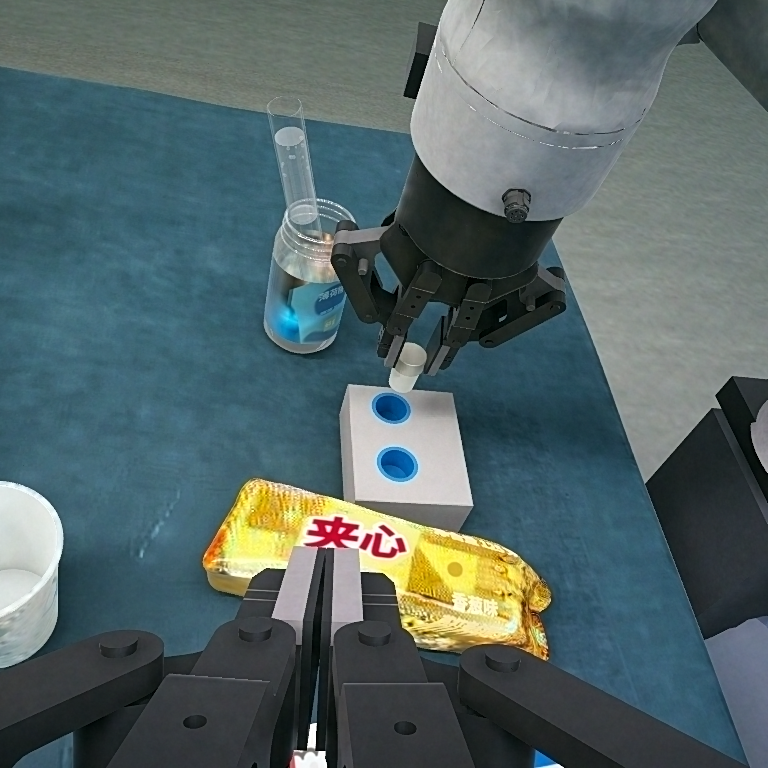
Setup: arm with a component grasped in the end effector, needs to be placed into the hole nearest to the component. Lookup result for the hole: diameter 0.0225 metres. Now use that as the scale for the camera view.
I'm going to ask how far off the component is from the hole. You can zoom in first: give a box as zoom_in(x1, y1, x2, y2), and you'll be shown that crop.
zoom_in(340, 330, 460, 450)
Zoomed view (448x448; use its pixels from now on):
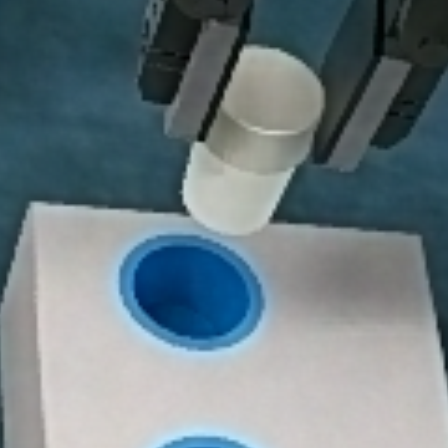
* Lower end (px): (226, 201)
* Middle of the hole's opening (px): (191, 291)
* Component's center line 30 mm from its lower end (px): (268, 87)
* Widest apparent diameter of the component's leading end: 93 px
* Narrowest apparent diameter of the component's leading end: 67 px
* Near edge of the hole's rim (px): (175, 334)
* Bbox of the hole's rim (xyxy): [132, 244, 249, 338]
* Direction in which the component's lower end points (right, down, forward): [-0.22, 0.65, 0.73]
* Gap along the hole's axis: 29.6 mm
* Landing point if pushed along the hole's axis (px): (188, 304)
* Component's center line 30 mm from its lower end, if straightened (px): (267, 88)
